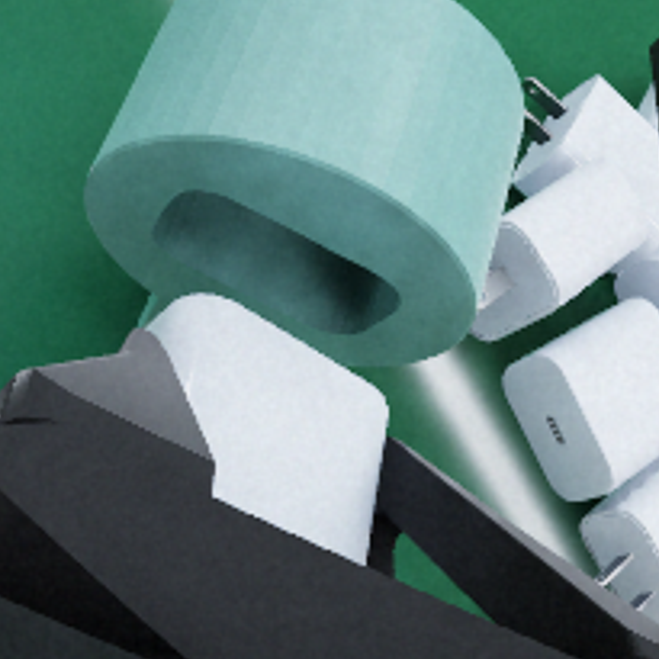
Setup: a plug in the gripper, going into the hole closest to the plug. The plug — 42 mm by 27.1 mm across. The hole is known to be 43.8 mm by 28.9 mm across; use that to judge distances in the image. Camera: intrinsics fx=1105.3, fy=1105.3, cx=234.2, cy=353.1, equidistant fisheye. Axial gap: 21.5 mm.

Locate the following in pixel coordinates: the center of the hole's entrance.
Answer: (273, 267)
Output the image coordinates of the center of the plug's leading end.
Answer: (259, 379)
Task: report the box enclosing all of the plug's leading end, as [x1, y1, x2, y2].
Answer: [131, 290, 386, 455]
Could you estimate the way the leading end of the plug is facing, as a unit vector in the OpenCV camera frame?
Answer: [0.20, -0.75, 0.63]
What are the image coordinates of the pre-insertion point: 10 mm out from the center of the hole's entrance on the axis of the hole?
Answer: (255, 316)
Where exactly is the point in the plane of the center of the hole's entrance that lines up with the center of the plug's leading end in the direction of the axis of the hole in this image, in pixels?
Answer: (298, 270)
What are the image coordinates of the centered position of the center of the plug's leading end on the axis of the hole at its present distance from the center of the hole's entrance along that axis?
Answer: (234, 375)
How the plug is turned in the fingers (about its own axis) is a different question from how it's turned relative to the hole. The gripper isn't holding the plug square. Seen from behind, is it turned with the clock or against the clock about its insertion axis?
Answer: It's turned with the clock.
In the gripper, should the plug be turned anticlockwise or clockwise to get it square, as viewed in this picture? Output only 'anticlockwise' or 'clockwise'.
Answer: anticlockwise
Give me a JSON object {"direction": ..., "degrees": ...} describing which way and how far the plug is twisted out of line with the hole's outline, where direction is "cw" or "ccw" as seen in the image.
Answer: {"direction": "cw", "degrees": 7}
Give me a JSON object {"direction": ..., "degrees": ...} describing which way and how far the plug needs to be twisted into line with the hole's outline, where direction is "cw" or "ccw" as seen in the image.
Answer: {"direction": "ccw", "degrees": 7}
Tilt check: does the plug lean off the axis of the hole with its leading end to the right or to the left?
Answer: left
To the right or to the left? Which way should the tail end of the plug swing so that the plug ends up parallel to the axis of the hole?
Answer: left
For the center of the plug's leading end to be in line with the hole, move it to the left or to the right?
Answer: left
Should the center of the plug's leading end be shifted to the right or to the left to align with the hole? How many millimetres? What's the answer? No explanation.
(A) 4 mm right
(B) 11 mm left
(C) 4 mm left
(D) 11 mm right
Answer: C
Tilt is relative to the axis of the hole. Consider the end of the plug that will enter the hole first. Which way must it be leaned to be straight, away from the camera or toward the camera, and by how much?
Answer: Toward the camera, 16°
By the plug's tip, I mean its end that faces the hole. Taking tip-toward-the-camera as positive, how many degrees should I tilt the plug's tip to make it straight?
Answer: 16 degrees
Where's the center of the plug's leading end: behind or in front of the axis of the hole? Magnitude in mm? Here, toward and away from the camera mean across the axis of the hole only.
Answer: in front, 2 mm
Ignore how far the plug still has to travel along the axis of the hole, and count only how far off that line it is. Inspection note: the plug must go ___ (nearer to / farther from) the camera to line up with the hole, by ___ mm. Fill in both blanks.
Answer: Farther from, 2 mm
